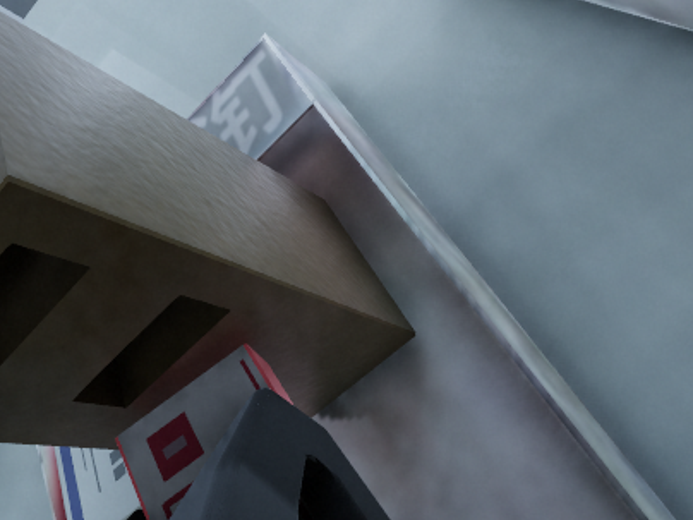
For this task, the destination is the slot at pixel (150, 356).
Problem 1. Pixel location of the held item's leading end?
[193, 398]

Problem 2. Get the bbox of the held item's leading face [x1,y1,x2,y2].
[114, 342, 267, 450]

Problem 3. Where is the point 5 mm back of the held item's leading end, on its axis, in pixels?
[204, 420]

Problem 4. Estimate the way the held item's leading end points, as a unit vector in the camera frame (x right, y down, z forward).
[-0.45, -0.63, 0.63]

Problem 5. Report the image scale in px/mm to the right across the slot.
5.7

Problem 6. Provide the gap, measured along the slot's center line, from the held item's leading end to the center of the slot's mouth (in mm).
4.2 mm

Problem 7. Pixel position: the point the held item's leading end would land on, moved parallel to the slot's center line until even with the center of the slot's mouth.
[186, 379]

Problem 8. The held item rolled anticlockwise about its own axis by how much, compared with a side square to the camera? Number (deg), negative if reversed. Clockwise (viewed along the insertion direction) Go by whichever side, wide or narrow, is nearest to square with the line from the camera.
15

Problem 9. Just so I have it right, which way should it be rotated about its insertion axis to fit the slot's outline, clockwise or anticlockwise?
Anticlockwise

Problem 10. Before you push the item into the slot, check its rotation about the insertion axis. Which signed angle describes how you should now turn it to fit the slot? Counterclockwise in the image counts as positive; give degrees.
+20°

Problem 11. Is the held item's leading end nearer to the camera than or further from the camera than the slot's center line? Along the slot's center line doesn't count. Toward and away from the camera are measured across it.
further

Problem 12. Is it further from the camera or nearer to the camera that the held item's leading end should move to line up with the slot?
nearer

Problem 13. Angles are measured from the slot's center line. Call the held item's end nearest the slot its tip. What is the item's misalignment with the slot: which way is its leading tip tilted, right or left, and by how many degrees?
Left, 6 degrees

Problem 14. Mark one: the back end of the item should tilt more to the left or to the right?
left

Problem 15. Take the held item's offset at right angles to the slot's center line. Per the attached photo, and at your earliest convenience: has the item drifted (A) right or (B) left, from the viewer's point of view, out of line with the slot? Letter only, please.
A

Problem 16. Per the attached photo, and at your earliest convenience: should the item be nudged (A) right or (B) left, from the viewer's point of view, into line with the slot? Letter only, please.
B
